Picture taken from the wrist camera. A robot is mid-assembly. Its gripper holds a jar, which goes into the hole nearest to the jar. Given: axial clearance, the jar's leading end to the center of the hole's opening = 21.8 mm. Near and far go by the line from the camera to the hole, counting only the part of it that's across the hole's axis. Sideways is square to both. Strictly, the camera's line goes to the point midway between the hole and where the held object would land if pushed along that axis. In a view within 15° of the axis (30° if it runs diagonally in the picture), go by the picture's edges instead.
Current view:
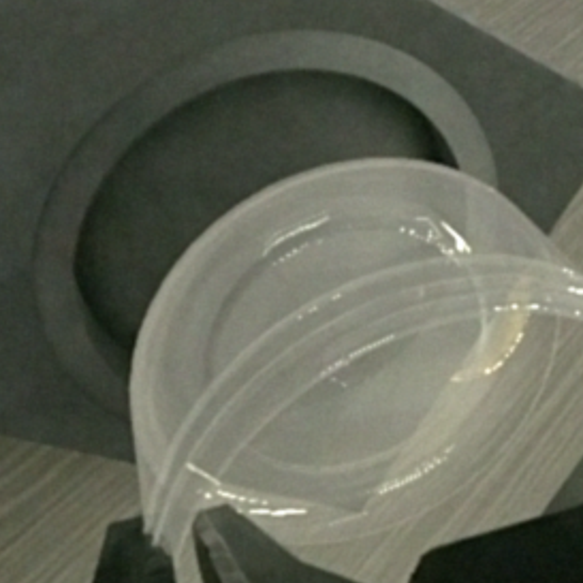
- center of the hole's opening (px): [283, 256]
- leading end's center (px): [348, 343]
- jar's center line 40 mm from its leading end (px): [424, 497]
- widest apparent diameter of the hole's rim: 409 px
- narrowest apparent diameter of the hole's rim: 330 px
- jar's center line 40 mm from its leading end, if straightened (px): [430, 506]
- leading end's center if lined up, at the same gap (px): [312, 320]
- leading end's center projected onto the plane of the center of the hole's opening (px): [316, 279]

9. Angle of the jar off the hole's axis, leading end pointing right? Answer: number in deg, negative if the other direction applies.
0.3

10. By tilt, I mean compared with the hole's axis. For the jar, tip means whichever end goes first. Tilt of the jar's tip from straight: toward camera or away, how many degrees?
Away, 3.4°

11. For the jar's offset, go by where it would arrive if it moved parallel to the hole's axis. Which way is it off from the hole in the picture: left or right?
Right

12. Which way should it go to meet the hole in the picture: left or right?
Left

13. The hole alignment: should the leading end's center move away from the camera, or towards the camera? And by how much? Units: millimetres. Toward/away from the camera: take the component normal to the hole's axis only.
towards, 9 mm
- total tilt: 3.4°
